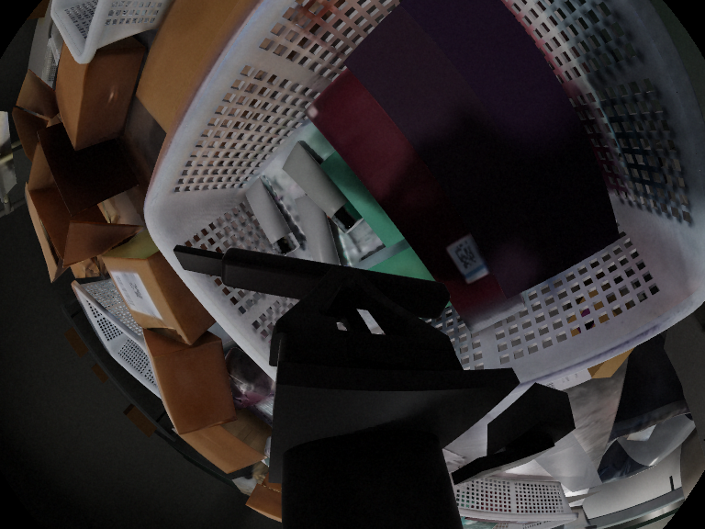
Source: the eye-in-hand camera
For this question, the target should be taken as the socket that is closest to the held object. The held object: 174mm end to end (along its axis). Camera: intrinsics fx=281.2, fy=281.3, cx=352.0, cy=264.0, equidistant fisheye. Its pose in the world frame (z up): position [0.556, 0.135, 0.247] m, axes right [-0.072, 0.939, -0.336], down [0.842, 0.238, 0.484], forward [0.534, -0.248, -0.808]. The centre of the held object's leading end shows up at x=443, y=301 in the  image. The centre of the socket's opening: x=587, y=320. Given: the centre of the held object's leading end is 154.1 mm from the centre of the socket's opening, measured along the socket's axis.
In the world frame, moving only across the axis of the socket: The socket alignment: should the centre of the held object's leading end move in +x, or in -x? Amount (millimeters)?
7 mm +x
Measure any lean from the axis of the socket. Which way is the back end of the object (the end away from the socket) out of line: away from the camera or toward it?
Toward it
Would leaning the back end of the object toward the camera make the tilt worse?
Yes
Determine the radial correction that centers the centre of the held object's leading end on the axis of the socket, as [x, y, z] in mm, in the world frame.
[7.1, -2.5, -9.2]
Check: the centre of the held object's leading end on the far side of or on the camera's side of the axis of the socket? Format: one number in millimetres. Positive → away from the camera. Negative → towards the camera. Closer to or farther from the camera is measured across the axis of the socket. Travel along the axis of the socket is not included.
-12
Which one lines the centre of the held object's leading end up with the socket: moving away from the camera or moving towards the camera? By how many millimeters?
12 mm away
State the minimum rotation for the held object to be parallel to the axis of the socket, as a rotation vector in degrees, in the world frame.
[12, 2, 9]
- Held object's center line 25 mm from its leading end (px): x=410, y=297
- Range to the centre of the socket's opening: 29.1 cm
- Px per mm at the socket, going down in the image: 1.1
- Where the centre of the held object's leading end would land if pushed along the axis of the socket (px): x=595, y=321
